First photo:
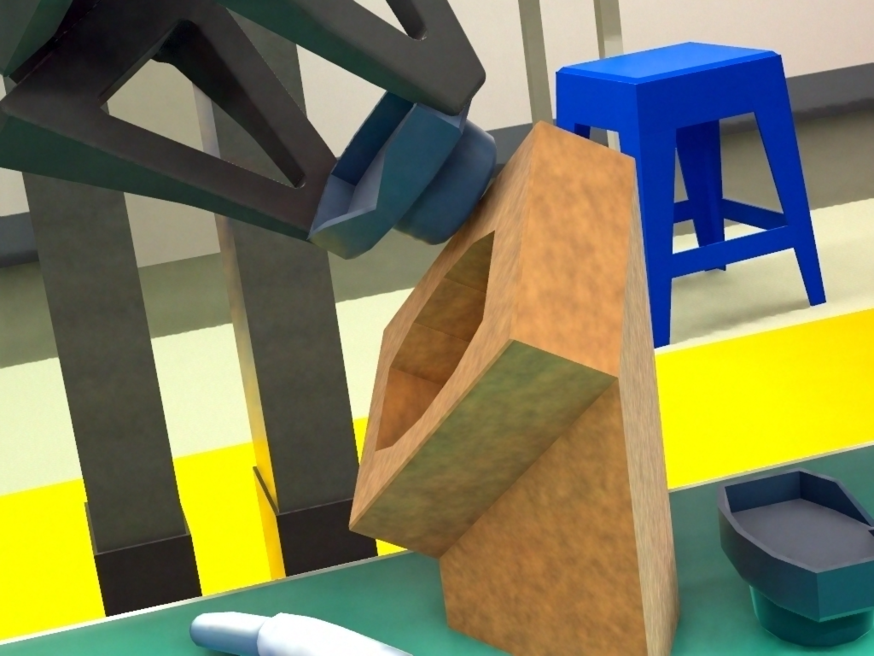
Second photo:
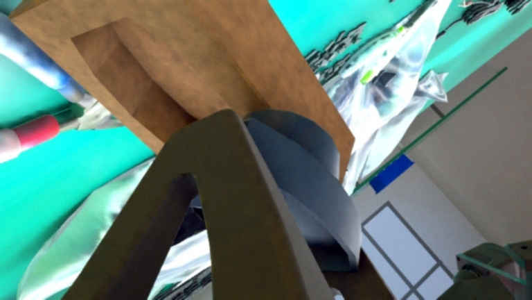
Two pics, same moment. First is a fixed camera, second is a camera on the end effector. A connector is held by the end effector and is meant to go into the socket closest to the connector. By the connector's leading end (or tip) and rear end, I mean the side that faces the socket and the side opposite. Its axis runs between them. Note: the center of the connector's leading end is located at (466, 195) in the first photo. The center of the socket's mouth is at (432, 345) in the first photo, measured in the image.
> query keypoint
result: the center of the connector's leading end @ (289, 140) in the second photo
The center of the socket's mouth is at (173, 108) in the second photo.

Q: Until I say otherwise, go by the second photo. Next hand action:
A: Tilt the connector's rear end 7° to the left, pivoting on its leading end. Shift the connector 29.6 mm to the left and 14.0 mm further from the camera. Then slide it straight in.
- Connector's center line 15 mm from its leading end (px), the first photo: (404, 161)
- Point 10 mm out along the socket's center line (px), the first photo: (388, 329)
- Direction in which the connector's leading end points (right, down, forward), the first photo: [0.86, 0.44, 0.27]
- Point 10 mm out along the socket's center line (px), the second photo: (157, 138)
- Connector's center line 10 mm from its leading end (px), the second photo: (280, 176)
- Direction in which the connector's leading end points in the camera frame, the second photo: [0.21, -0.83, 0.51]
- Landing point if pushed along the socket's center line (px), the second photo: (292, 133)
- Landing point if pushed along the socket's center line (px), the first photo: (476, 199)
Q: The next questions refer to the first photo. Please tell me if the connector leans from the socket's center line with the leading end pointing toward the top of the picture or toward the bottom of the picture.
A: Down
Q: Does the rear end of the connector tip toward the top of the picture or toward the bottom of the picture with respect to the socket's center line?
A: Up
